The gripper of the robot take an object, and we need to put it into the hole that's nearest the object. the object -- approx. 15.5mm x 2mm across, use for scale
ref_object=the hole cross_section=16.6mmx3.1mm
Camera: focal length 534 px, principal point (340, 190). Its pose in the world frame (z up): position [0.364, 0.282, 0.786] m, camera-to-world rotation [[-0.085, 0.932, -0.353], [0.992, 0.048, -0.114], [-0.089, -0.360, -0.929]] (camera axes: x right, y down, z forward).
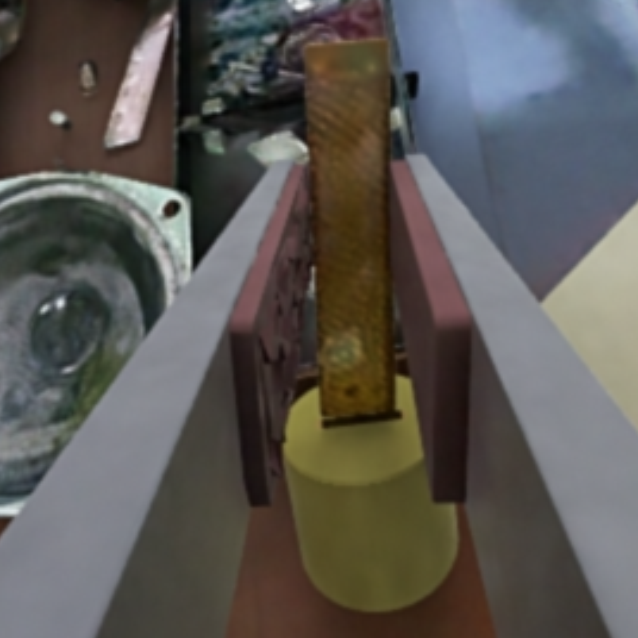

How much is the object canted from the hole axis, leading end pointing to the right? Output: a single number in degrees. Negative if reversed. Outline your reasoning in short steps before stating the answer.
Leading end at (357, 413)
50 mm back along its center line: (348, 177)
If it were straight, that would be at (321, 175)
The difference has a component of 25.7 px to the right
At about 5.56 px/mm, that's 25.7 / 5.56 = 4.6 mm
Its back end leans asin(4.6 / 50) = 5° that way, so its leading end points to the left
Final answer: -5
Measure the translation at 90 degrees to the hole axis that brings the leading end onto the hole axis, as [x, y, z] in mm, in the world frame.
[0.0, 0.7, 0.2]
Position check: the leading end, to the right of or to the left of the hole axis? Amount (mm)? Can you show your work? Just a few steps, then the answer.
Leading end at (357, 413), hole at (361, 419)
Gap along the axis ≈ 1.2 mm
Pushed straight in, it lands at (358, 418)
Its miss has a component of 3.2 px to the left
Scale that way ≈ 4.9 px/mm
Offset = 3.2 / 4.9 = 0.7 mm
Final answer: 0.7 mm left
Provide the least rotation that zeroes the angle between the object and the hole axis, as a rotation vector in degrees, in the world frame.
[4, -3, 5]
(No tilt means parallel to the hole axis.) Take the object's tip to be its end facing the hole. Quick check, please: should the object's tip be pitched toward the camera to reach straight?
Yes
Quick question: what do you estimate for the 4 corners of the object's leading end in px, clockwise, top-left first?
(320, 411), (394, 409), (395, 416), (320, 418)
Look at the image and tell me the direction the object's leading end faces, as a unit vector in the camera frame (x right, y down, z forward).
[0.04, 0.96, 0.29]
